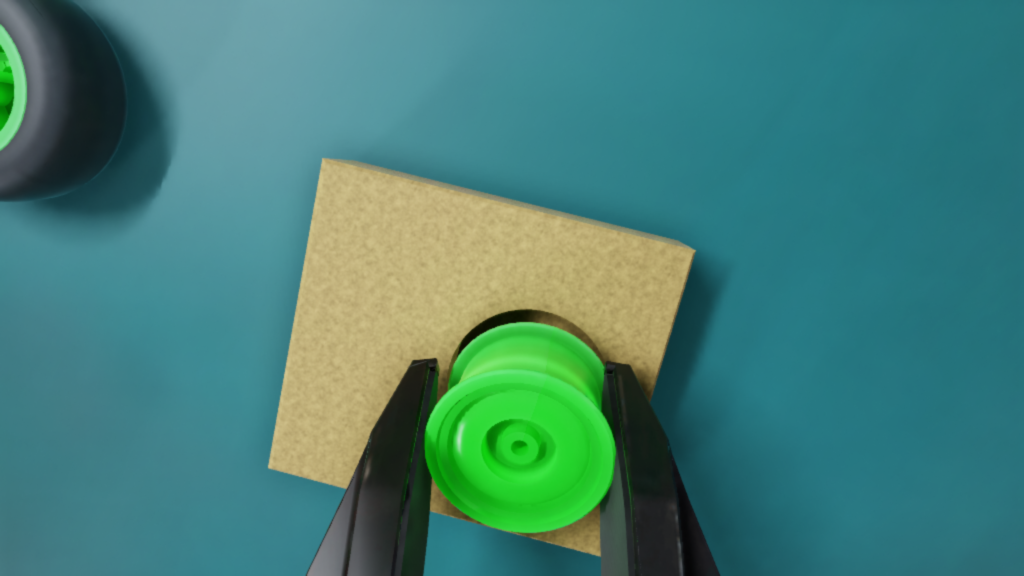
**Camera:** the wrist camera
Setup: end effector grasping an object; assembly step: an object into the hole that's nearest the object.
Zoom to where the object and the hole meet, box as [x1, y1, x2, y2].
[410, 226, 760, 576]
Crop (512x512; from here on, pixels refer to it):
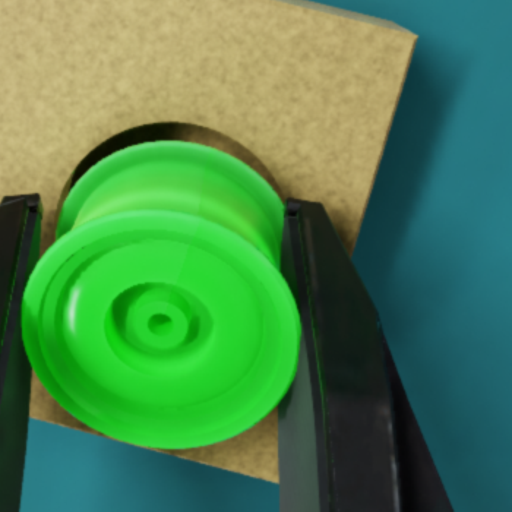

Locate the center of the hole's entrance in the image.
[171, 238]

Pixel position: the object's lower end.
[175, 249]

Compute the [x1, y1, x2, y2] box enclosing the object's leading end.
[57, 139, 296, 350]

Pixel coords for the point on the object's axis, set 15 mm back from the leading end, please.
[163, 311]

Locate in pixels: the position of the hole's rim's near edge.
[189, 123]

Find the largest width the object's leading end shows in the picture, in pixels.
241

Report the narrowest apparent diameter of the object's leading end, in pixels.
209

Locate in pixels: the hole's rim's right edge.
[290, 257]

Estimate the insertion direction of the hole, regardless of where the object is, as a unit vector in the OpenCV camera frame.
[0.08, -0.18, 0.98]

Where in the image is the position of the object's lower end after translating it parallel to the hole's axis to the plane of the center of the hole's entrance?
[176, 241]

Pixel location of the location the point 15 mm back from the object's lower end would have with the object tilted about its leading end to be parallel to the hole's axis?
[169, 292]

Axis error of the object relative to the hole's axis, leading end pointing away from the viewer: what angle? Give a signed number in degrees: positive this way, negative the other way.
-10.5

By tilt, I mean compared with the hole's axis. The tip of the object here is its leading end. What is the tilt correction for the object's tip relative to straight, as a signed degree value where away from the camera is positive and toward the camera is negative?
+10.5°

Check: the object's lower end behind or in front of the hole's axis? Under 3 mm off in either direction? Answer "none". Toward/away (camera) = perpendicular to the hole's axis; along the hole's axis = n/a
none
